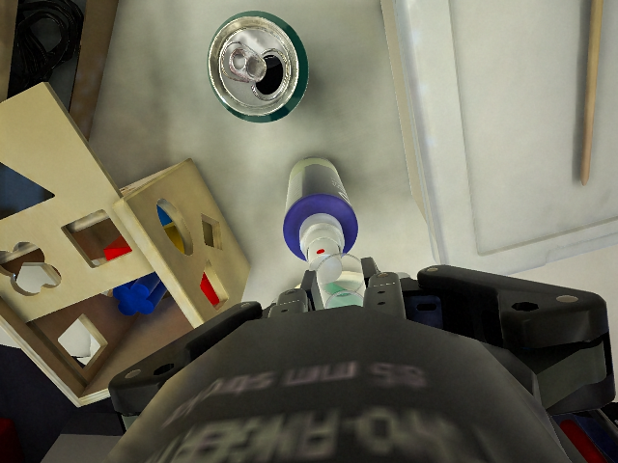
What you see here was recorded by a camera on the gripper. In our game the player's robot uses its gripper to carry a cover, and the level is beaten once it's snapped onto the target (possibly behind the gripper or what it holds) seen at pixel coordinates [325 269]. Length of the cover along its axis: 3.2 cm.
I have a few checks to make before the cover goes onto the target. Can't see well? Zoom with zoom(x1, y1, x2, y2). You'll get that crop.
zoom(290, 220, 390, 320)
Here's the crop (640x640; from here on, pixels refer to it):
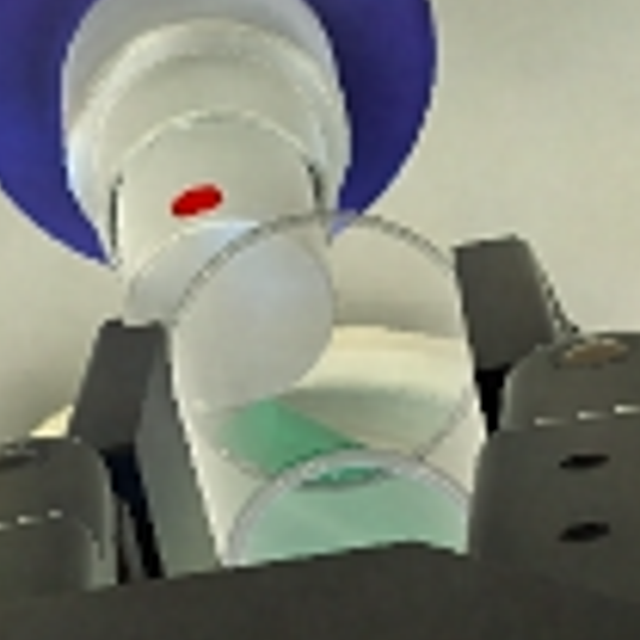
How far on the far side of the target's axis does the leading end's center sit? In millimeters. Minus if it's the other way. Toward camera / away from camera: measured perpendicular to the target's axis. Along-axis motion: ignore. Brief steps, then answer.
Leading end at [326, 351], target at [230, 318]
Gap along the axis ≈ 0.8 mm
Pushed straight on, it lands at [325, 347]
Its miss has a component of 43.7 px further from the camera
Scale that way ≈ 10.58 px/mm
Offset = 43.7 / 10.58 = 4.1 mm
Answer: 4.1
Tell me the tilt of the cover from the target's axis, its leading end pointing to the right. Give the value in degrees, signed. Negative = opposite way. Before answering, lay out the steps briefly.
Leading end at [326, 351]
20 mm back along its center line: [346, 482]
If it were straight, that would be at [354, 488]
The difference has a component of 7.0 px to the left
At about 13.57 px/mm, that's 7.0 / 13.57 = 0.5 mm
Its rear end leans asin(0.5 / 20) = 1° that way, so its leading end points to the right
Answer: 1
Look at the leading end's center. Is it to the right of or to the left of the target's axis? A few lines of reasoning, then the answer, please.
Leading end at [326, 351], target at [230, 318]
Gap along the axis ≈ 0.8 mm
Pushed straight on, it lands at [325, 347]
Its miss has a component of 88.4 px to the right
Scale that way ≈ 12.14 px/mm
Offset = 88.4 / 12.14 = 7.3 mm
Answer: right
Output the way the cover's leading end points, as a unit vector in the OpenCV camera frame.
[0.01, -0.36, 0.93]
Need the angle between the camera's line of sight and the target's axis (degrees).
30
